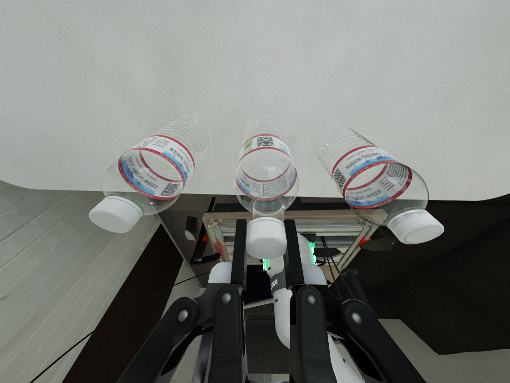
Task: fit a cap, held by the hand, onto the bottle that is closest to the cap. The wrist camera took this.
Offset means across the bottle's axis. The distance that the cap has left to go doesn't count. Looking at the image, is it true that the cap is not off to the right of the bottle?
Yes
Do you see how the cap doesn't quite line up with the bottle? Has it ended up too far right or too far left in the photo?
It's ended up too far left.
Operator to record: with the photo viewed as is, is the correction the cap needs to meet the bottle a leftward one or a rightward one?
Rightward
